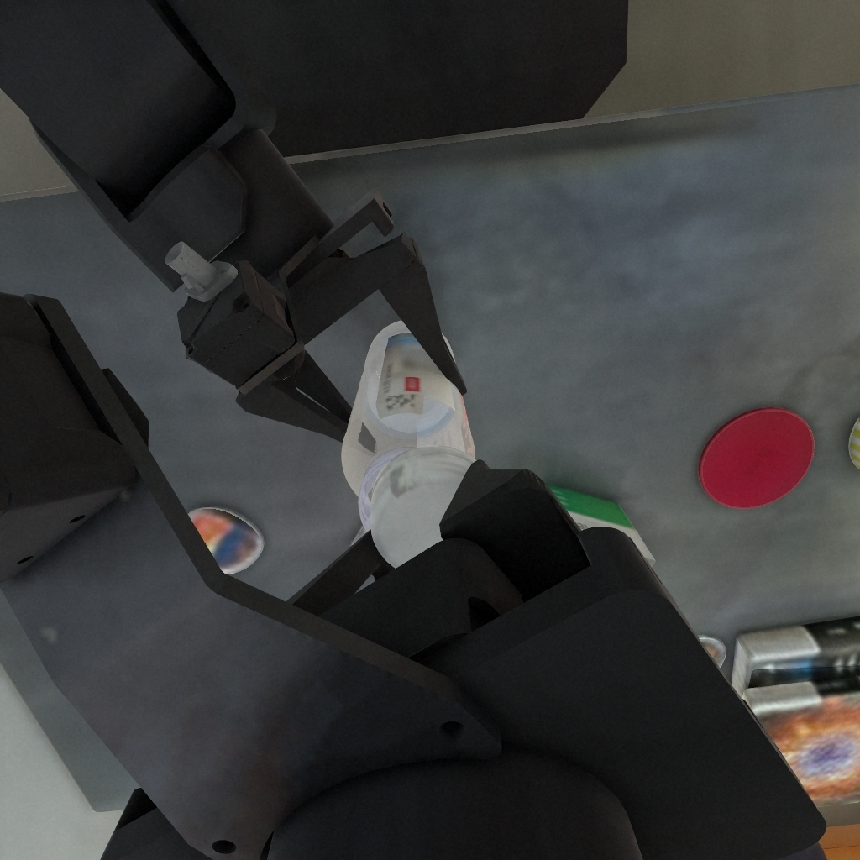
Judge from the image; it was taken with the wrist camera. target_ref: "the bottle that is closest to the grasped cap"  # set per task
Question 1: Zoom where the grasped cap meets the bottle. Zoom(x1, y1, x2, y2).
zoom(310, 370, 600, 660)
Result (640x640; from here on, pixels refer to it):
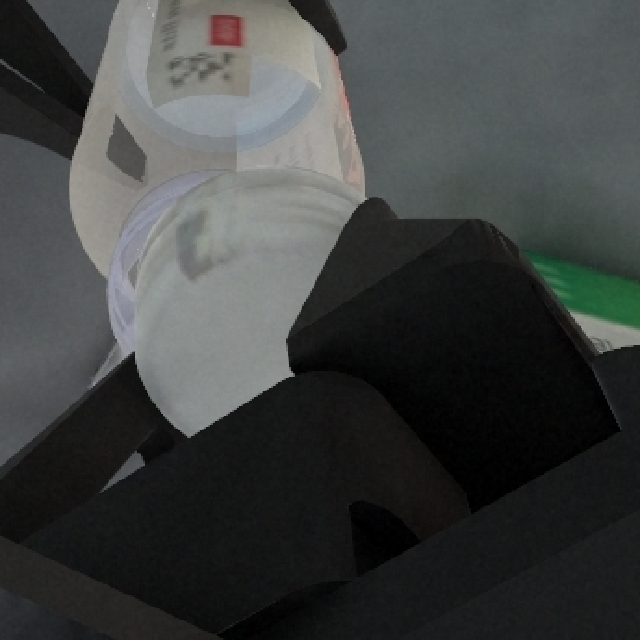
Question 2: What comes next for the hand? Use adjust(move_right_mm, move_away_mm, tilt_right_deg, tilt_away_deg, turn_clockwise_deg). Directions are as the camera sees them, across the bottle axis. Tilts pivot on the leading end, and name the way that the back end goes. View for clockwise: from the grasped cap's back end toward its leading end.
adjust(-8.9, 8.4, 0, 0, 0)
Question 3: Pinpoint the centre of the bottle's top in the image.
(216, 313)
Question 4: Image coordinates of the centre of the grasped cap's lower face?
(271, 280)
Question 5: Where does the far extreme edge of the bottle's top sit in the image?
(219, 400)
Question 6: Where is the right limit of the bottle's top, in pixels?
(323, 310)
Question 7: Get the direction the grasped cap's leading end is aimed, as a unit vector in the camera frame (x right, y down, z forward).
[-0.02, -0.41, 0.91]
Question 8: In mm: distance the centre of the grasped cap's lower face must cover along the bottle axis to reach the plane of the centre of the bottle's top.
4.0 mm
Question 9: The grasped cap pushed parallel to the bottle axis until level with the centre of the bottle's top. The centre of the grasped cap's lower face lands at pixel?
(270, 267)
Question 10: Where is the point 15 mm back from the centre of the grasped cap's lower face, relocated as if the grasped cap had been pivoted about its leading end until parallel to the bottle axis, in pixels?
(274, 335)
